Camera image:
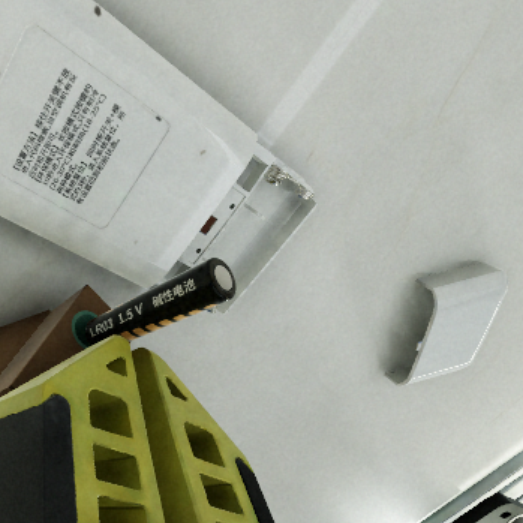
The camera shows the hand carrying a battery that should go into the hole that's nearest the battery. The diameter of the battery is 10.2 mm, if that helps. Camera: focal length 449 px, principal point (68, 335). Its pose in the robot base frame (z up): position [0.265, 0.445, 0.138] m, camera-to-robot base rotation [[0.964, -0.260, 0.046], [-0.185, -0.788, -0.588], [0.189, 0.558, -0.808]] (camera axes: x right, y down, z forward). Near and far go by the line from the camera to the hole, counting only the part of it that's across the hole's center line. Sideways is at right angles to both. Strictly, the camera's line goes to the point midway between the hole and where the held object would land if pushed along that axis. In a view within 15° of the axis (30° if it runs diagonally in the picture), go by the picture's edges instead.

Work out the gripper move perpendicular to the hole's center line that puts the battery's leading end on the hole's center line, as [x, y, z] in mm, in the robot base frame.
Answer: [1.3, 1.3, -3.0]
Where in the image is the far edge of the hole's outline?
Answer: (101, 324)
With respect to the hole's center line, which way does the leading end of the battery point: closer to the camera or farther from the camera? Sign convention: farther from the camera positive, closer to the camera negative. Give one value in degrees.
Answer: -1
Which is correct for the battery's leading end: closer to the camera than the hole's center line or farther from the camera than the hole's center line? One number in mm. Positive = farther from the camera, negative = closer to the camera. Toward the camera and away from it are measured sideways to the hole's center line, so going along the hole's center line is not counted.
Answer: -2.6
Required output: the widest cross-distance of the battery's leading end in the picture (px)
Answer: 34
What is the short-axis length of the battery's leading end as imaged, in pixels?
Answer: 24
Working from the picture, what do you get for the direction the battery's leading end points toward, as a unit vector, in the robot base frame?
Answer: [-0.60, -0.57, -0.56]
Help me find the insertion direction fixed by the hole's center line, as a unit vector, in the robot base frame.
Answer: [-0.57, -0.62, -0.53]
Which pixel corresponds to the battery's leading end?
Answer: (95, 337)
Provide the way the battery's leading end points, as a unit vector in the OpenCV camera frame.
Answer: [-0.58, 0.29, 0.76]
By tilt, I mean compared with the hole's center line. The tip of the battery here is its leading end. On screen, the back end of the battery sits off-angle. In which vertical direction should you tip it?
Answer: Up
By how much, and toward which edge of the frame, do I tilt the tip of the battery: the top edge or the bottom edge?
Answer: 4° toward the bottom edge
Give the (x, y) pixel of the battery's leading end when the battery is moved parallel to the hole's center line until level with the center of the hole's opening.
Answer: (88, 341)
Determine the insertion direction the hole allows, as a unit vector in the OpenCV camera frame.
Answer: [-0.54, 0.34, 0.77]
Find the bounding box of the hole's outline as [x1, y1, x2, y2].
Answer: [74, 314, 104, 348]
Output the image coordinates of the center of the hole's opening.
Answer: (90, 330)
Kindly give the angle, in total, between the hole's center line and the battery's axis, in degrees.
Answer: 4
